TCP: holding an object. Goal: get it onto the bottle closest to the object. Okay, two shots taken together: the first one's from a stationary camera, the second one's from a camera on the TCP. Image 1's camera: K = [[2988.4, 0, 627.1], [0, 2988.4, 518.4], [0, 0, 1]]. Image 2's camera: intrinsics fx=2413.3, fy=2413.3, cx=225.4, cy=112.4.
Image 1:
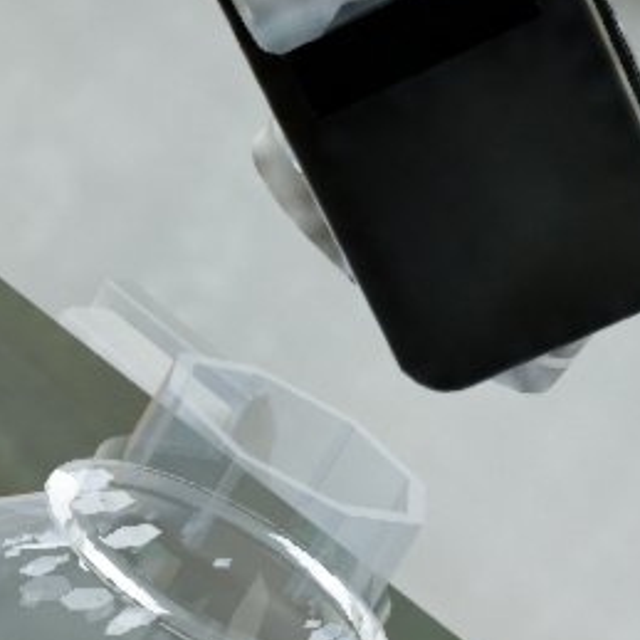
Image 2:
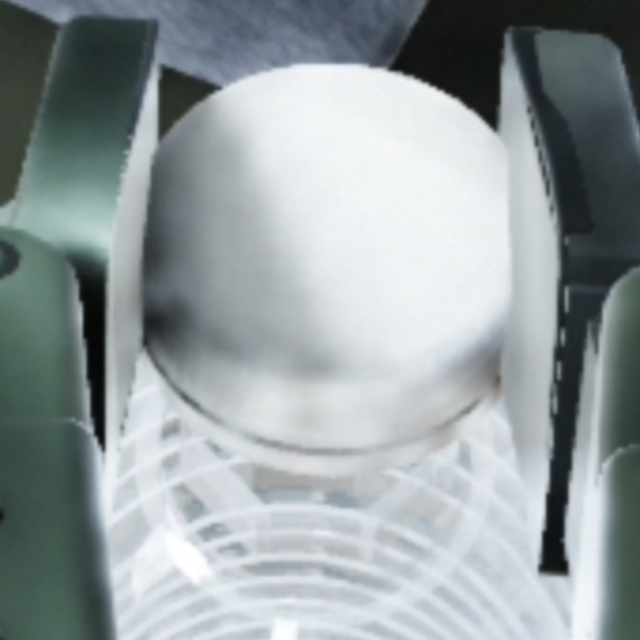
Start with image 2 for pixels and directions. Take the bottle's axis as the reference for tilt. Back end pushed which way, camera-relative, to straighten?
Toward the camera.
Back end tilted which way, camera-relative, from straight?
Away from the camera.
